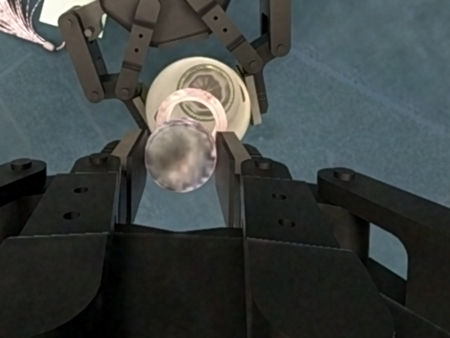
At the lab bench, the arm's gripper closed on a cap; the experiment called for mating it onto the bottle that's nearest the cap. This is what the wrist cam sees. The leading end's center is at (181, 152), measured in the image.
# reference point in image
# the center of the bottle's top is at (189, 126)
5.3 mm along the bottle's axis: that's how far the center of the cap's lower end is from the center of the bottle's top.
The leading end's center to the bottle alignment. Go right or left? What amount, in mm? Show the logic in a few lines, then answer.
Leading end at (181, 152), bottle at (189, 126)
Gap along the axis ≈ 5.3 mm
Pushed straight on, it lands at (182, 148)
Its miss has a component of 8.0 px left
Scale that way ≈ 2.39 px/mm
Offset = 8.0 / 2.39 = 3.3 mm
=> 3.3 mm right
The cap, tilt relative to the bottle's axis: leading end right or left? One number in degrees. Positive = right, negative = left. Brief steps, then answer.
Leading end at (181, 152)
10 mm back along its center line: (181, 159)
If it were straight, that would be at (180, 159)
The difference has a component of 1.0 px right
At about 2.67 px/mm, that's 1.0 / 2.67 = 0.4 mm
Its back end leans asin(0.4 / 10) = 2° that way, so its leading end points left
=> -2
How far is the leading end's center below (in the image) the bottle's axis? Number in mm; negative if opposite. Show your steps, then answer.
Leading end at (181, 152), bottle at (189, 126)
Gap along the axis ≈ 5.3 mm
Pushed straight on, it lands at (182, 148)
Its miss has a component of 22.2 px toward the bottom of the picture
Scale that way ≈ 2.37 px/mm
Offset = 22.2 / 2.37 = 9.4 mm
=> +9.4
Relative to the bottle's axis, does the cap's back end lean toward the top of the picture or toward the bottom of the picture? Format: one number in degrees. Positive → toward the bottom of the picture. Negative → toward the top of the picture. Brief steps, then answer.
Leading end at (181, 152)
10 mm back along its center line: (181, 159)
If it were straight, that would be at (180, 159)
The difference has a component of 0.0 px toward the bottom of the picture
At about 2.65 px/mm, that's 0.0 / 2.65 = 0.0 mm
Its back end leans asin(0.0 / 10) = 0° that way
=> 0
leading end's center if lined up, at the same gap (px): (189, 129)
